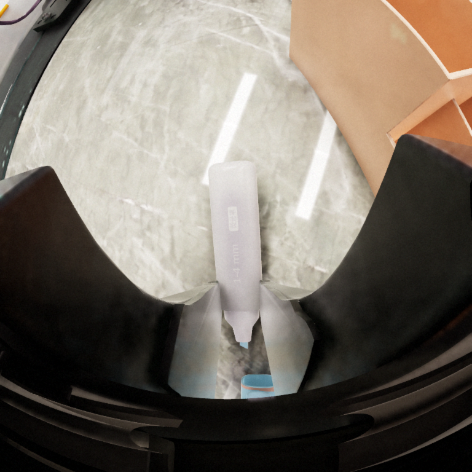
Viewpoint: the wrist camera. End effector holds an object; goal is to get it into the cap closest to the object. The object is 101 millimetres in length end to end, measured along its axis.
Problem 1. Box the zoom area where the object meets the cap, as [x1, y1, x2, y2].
[170, 260, 310, 400]
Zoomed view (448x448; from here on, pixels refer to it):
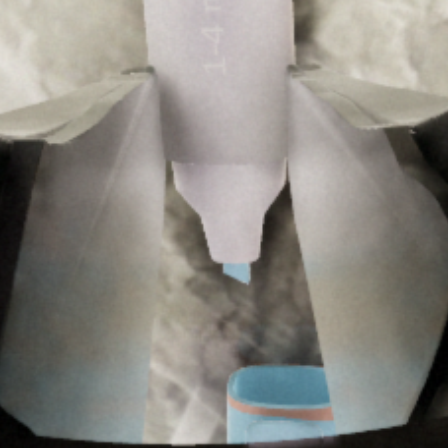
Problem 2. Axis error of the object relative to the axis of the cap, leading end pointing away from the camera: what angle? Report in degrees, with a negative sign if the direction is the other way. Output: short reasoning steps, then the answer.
If it were straight, the object would be seen about 62° from end-on
It's seen about 55° from end-on
Its back end leans 62 - 55 = 7° toward the camera, so its leading end points away from the camera
Answer: 7
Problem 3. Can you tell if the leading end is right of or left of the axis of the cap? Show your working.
Leading end at [242, 281], cap at [288, 385]
Gap along the axis ≈ 24.1 mm
Pushed straight in, it lands at [240, 386]
Its miss has a component of 47.4 px left
Scale that way ≈ 5.25 px/mm
Offset = 47.4 / 5.25 = 9.0 mm
Answer: left
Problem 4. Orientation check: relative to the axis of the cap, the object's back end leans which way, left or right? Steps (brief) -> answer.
Leading end at [242, 281]
50 mm back along its center line: [225, 18]
If it were straight, that would be at [243, 10]
The difference has a component of 16.4 px left
At about 6.19 px/mm, that's 16.4 / 6.19 = 2.6 mm
Its back end leans asin(2.6 / 50) = 3° that way, so its leading end points right
Answer: left
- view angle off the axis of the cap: 55°
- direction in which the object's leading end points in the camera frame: [0.07, 0.99, 0.15]
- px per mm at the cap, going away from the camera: 2.9
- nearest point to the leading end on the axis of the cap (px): [292, 280]
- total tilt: 8°
